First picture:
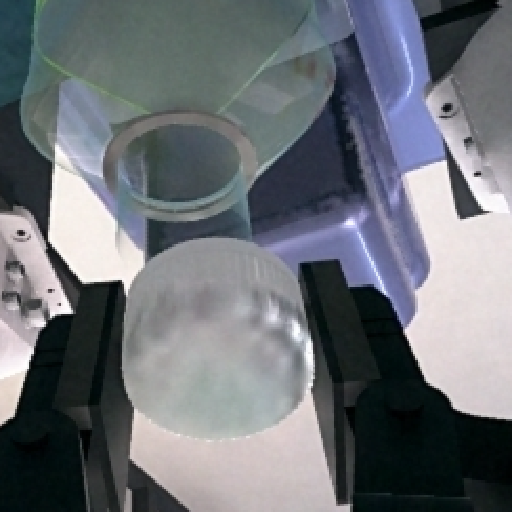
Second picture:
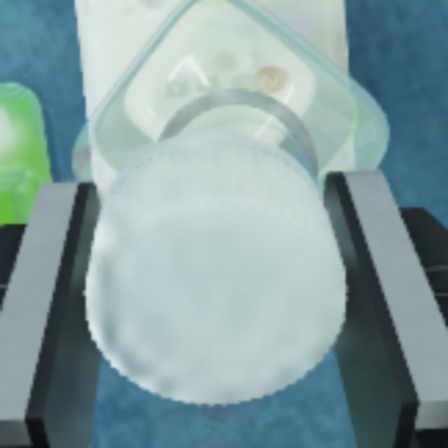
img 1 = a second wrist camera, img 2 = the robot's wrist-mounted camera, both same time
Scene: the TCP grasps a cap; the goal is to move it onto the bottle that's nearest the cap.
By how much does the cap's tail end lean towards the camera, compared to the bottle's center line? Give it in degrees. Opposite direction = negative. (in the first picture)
16
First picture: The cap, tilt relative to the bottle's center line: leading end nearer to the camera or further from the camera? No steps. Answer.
further
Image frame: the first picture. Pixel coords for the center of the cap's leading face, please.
(214, 309)
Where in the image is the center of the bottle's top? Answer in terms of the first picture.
(179, 171)
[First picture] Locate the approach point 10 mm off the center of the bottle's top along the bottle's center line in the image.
(181, 207)
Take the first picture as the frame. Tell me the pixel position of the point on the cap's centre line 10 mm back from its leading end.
(216, 347)
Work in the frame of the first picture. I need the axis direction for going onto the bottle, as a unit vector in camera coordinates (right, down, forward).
[-0.04, -0.77, 0.63]
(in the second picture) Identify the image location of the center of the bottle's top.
(235, 172)
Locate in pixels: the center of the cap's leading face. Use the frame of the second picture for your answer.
(212, 230)
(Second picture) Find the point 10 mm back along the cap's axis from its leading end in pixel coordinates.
(215, 274)
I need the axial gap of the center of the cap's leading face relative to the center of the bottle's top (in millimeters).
35.1
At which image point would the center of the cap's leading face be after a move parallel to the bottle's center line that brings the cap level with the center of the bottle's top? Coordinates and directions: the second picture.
(210, 171)
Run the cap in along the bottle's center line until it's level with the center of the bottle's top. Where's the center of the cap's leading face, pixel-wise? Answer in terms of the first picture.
(203, 170)
